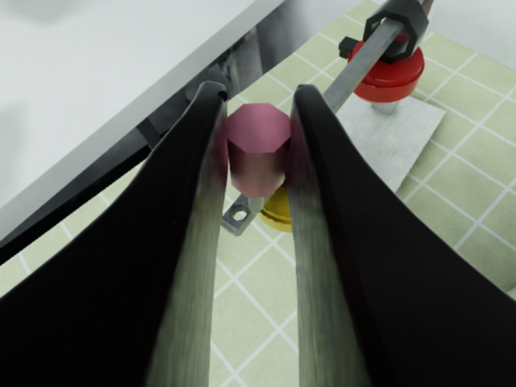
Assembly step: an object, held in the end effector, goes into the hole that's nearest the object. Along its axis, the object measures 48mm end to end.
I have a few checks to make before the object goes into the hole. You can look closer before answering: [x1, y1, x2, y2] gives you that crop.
[200, 170, 320, 290]
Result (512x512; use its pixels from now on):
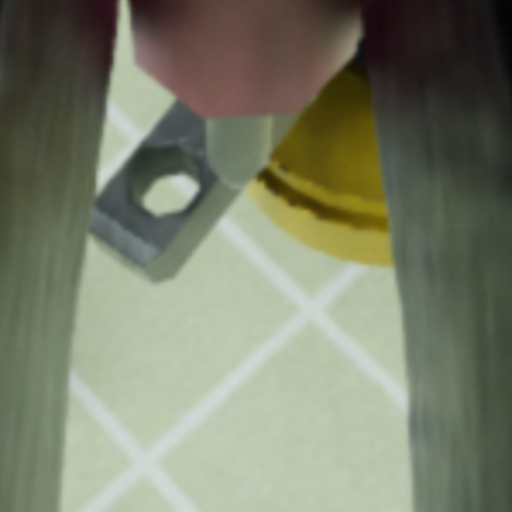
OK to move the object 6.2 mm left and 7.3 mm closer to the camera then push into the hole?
No. That move goes the wrong way. Swing the object's top 8 deg left, pivoting on its bottom. Move the object 6.2 mm left and 7.3 mm farther from the camera. Then guide it straight in.
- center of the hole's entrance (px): (164, 179)
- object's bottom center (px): (236, 178)
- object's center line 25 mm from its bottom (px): (242, 29)
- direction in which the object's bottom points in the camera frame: [-0.02, 0.47, 0.88]
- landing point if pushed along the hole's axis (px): (250, 223)
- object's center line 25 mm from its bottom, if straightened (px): (193, 34)
